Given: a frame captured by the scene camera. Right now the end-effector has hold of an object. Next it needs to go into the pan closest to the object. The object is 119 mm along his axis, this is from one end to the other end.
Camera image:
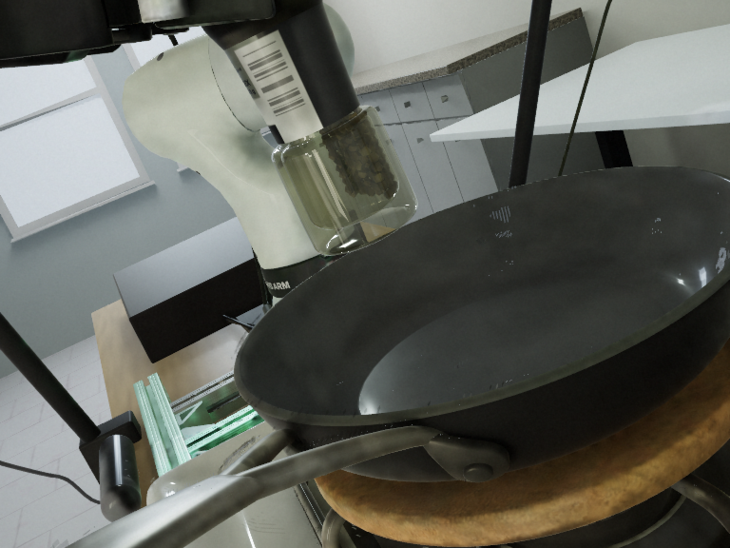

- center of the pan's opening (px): (473,268)
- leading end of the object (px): (368,229)
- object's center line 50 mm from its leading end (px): (310,107)
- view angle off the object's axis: 73 degrees
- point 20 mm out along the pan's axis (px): (457,222)
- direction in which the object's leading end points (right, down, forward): [0.41, 0.84, 0.35]
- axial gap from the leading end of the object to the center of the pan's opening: 32 mm
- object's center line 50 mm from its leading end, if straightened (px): (318,102)
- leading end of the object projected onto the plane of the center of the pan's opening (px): (398,305)
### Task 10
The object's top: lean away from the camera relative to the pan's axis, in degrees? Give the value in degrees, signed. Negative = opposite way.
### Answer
-4
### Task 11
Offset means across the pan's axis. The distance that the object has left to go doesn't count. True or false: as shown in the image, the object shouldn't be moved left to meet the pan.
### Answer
True
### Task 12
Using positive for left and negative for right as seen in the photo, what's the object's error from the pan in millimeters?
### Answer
+33 mm
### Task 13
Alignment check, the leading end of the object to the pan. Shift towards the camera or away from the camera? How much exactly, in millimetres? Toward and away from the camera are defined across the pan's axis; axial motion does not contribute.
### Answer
away, 10 mm
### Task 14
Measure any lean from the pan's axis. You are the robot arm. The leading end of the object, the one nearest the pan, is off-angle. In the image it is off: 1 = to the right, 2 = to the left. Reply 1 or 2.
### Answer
1
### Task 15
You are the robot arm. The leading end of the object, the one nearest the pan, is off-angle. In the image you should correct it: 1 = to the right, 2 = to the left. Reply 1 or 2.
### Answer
2
